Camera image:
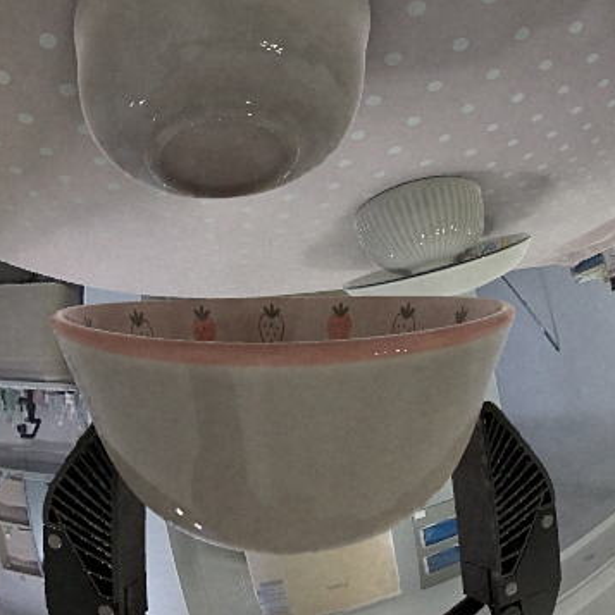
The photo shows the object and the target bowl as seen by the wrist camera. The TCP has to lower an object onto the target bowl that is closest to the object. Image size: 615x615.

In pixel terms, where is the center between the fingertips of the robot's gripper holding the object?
[282, 342]
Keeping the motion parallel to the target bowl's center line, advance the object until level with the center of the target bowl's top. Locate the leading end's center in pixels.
[266, 165]
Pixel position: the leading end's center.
[282, 307]
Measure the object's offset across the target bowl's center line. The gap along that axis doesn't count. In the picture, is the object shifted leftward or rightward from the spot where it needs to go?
It's shifted rightward.
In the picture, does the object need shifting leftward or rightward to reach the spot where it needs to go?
It needs shifting leftward.
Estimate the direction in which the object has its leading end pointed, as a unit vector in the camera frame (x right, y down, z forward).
[-0.02, -0.99, 0.12]
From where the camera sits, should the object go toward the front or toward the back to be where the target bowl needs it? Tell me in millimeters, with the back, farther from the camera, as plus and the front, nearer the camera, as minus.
-3.4 mm
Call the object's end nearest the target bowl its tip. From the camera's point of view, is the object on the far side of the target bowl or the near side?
The far side
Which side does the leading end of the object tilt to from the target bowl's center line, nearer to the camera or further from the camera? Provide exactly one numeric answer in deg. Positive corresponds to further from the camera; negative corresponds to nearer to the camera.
-15.9
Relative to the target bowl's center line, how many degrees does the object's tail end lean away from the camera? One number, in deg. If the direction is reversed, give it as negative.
15.9
